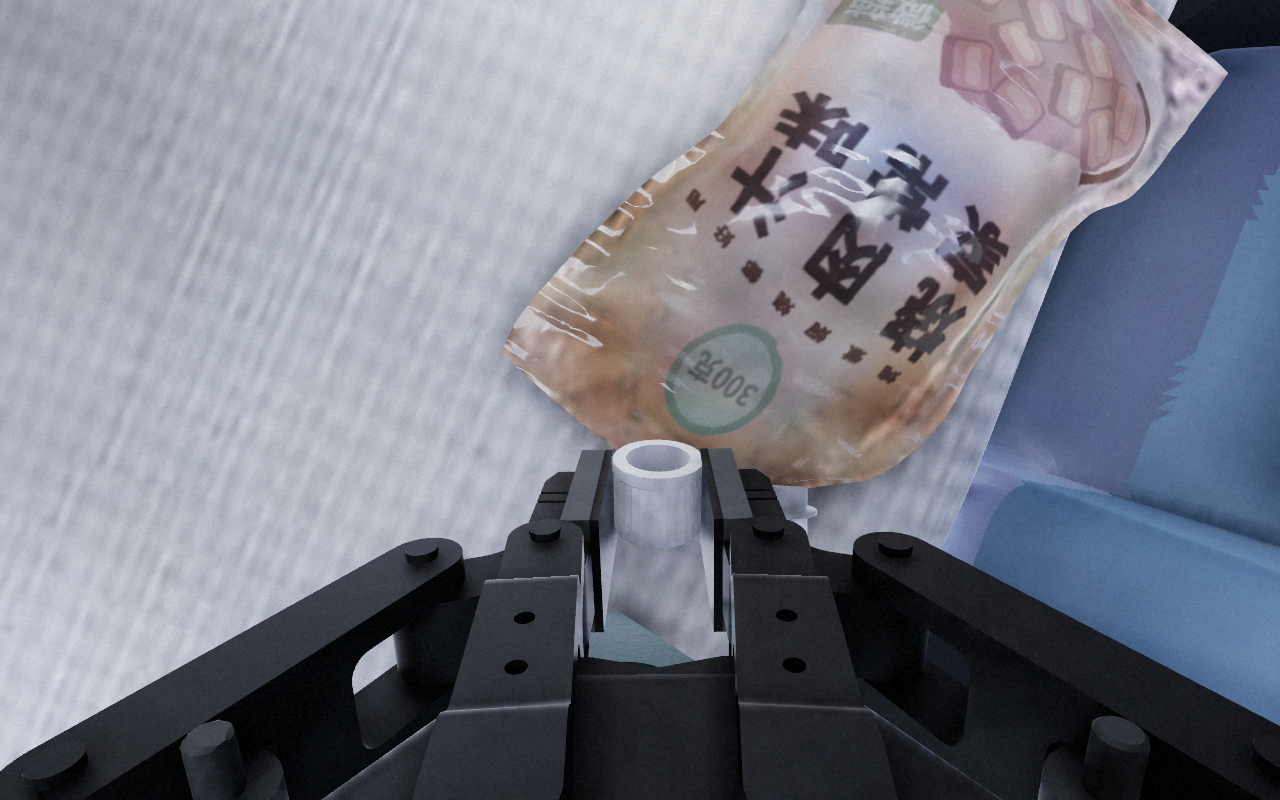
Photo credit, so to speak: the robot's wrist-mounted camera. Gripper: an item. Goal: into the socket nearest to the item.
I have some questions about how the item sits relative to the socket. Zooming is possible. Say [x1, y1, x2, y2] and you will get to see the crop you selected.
[480, 370, 860, 750]
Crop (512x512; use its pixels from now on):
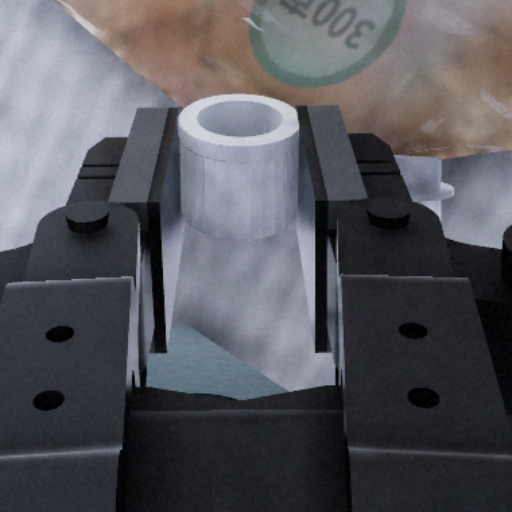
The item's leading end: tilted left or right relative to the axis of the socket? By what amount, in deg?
0 deg
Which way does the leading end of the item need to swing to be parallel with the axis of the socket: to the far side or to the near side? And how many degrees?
20 deg to the near side
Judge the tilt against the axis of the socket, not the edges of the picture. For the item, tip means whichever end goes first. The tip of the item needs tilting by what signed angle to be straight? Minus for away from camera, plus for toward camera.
+20°
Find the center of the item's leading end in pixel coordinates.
x=238, y=211
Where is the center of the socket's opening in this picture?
x=194, y=415
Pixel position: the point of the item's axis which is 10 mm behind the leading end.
x=239, y=155
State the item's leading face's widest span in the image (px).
117
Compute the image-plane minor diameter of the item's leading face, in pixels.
60
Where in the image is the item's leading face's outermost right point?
x=297, y=211
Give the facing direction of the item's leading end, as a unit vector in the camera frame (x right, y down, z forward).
[0.00, 0.94, 0.35]
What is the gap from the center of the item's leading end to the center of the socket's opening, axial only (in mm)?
33
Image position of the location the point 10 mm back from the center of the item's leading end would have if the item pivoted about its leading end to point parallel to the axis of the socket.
x=239, y=149
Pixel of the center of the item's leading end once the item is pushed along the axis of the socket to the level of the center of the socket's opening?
x=237, y=417
